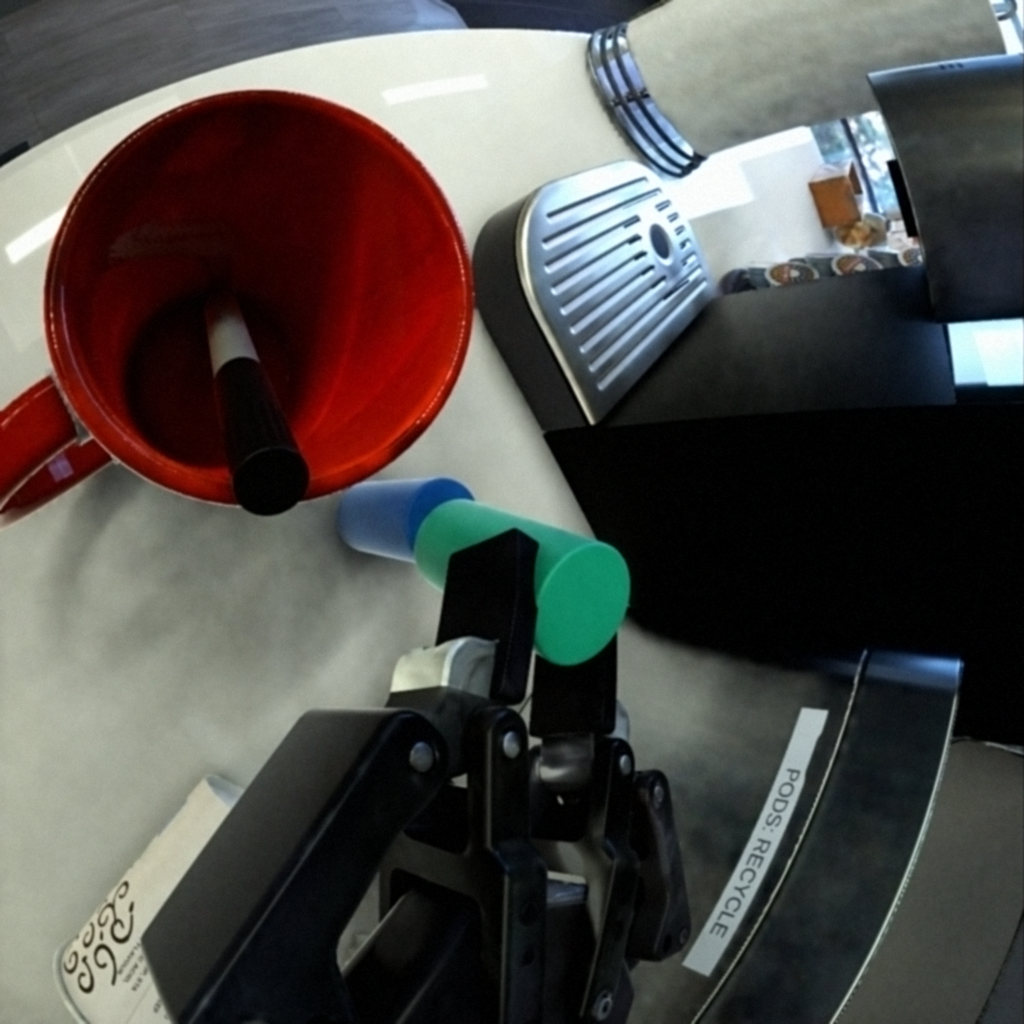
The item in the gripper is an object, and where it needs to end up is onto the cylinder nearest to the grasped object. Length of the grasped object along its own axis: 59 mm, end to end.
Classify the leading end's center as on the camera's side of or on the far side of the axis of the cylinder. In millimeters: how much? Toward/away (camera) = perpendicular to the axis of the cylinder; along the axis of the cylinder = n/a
1 mm to the camera's side
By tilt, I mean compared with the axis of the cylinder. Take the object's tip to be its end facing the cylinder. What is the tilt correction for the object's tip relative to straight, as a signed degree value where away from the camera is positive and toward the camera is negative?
-4.6°
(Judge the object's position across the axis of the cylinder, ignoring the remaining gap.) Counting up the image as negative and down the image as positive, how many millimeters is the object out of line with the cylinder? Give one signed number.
+7 mm
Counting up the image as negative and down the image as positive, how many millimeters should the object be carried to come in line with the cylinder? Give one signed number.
-7 mm
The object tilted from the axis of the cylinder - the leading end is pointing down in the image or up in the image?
up
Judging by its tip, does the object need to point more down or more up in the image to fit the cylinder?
down
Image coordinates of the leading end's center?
(456, 545)
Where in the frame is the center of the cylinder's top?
(445, 522)
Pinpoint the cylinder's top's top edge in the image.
(450, 477)
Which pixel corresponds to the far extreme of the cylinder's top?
(480, 527)
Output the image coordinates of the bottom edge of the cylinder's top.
(440, 568)
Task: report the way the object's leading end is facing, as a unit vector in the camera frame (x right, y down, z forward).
[-0.57, -0.18, 0.80]
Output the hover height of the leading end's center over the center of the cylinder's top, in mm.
10
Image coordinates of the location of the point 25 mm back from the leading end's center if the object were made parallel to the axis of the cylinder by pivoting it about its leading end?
(509, 552)
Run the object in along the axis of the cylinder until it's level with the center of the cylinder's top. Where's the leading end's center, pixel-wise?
(439, 542)
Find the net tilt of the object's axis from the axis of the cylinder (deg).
10.7
